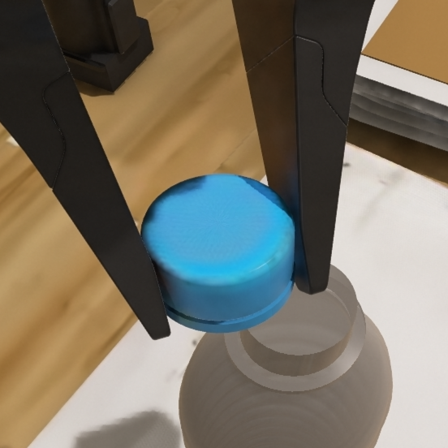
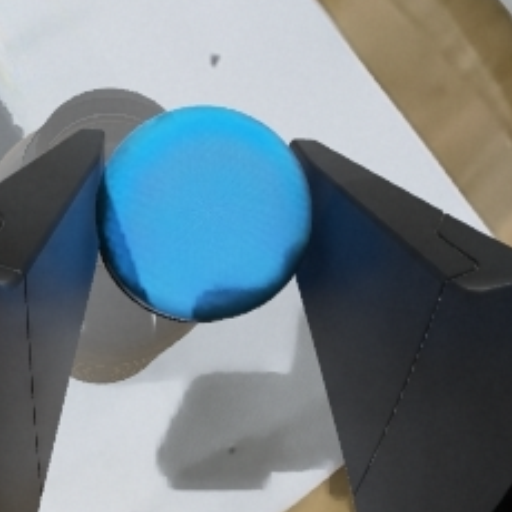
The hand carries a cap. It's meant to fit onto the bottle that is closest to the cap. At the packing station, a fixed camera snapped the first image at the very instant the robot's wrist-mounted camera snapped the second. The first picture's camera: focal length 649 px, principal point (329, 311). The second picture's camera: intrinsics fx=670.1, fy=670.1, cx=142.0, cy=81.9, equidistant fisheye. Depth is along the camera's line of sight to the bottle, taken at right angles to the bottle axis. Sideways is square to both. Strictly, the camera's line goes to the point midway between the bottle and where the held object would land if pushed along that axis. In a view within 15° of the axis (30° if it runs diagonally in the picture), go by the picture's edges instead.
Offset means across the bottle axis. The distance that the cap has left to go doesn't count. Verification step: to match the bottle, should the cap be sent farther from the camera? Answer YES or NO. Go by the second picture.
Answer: YES
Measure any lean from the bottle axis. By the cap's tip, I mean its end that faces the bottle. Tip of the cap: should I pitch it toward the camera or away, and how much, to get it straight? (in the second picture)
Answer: Toward, 6°
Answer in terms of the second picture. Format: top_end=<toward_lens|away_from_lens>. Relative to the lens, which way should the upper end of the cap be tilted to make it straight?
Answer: top_end=away_from_lens
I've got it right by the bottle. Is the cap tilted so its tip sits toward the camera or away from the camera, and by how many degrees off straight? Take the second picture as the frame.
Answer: Tip away from the camera, 6°
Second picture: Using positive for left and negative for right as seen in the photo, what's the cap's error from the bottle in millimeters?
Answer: -16.9 mm
